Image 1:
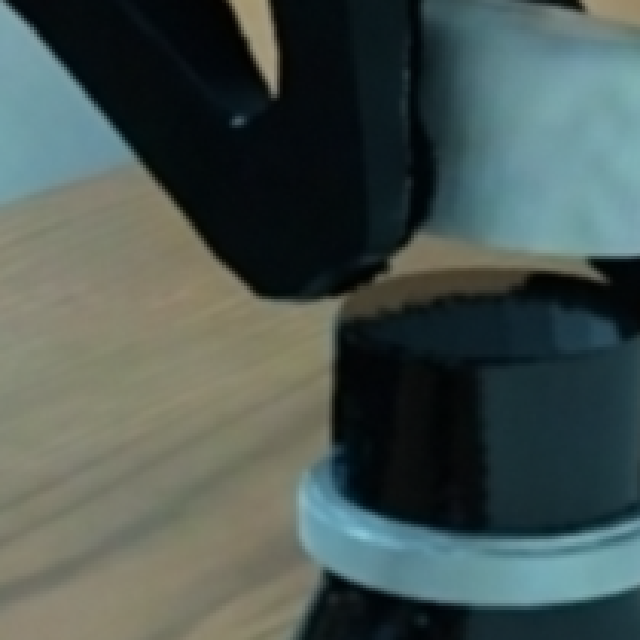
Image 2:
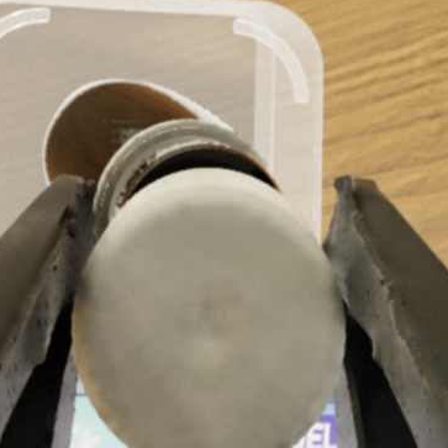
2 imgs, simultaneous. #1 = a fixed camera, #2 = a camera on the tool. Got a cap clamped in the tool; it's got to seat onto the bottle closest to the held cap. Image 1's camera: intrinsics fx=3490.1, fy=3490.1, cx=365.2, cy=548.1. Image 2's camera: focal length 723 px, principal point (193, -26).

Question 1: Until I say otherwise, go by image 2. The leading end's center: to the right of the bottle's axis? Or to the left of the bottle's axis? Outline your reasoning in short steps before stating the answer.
Leading end at (208, 289), bottle at (205, 237)
Gap along the axis ≈ 6.4 mm
Pushed straight on, it lands at (200, 276)
Its miss has a component of 4.7 px left
Scale that way ≈ 7.19 px/mm
Offset = 4.7 / 7.19 = 0.7 mm
So: left
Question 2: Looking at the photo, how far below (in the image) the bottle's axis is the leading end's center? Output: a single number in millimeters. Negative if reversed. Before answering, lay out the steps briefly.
Leading end at (208, 289), bottle at (205, 237)
Gap along the axis ≈ 6.4 mm
Pushed straight on, it lands at (200, 276)
Its miss has a component of 38.6 px toward the bottom of the picture
Scale that way ≈ 7.62 px/mm
Offset = 38.6 / 7.62 = 5.1 mm
So: 5.1
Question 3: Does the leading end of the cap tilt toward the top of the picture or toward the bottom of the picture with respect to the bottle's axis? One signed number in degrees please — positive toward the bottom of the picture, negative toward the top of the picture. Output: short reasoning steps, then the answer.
Leading end at (208, 289)
10 mm back along its center line: (208, 314)
If it were straight, that would be at (224, 315)
The difference has a component of 1.3 px toward the top of the picture
At about 9.24 px/mm, that's 1.3 / 9.24 = 0.1 mm
Its back end leans asin(0.1 / 10) = 1° that way, so its leading end points toward the bottom of the picture
So: 1
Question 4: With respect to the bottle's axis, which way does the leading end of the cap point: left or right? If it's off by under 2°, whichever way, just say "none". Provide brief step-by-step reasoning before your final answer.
Leading end at (208, 289)
10 mm back along its center line: (208, 314)
If it were straight, that would be at (224, 315)
The difference has a component of 16.1 px left
At about 8.61 px/mm, that's 16.1 / 8.61 = 1.9 mm
Its back end leans asin(1.9 / 10) = 11° that way, so its leading end points right
So: right
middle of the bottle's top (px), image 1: (497, 309)
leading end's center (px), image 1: (461, 212)
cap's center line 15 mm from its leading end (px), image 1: (496, 17)
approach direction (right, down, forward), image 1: [-0.01, 0.94, 0.34]
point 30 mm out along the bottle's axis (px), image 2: (258, 305)
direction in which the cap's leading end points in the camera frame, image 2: [0.03, 0.15, 0.99]
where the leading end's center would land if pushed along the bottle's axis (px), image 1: (459, 293)
